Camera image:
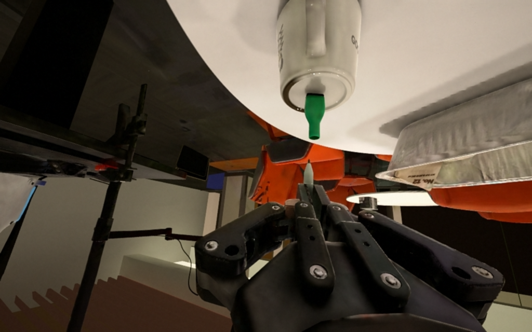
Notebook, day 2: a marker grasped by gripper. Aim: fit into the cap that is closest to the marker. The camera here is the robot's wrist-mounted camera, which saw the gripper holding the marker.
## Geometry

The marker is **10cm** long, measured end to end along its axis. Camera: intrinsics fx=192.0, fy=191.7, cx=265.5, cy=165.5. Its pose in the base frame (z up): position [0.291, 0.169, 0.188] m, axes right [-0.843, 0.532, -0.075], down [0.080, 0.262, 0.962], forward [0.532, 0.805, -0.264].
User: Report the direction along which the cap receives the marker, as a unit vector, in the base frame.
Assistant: [0.00, 0.00, -1.00]
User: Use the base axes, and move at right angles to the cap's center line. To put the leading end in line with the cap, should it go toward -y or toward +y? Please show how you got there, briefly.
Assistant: Move to the right ≈ 4.7 mm, along [-0.94, 0.34, 0.00]
Move away from the viewer ≈ 2.5 mm, along [0.34, 0.94, 0.00]
y: 4.7 × 0.34 + 2.5 × 0.94 = 3.9 mm
=> +y
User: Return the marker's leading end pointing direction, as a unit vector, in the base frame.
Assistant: [-0.01, 0.01, -1.00]
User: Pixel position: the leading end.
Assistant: [309, 158]
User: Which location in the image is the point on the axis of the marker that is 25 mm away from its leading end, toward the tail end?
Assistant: [308, 184]
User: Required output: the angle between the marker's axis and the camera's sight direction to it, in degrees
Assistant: 72°
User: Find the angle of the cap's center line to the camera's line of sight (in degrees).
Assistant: 66°
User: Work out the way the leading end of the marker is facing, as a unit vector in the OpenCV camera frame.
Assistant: [0.09, -0.96, 0.26]
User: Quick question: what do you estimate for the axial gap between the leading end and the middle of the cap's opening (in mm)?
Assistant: 22.0 mm
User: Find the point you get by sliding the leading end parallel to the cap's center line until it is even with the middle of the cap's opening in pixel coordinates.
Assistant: [309, 136]
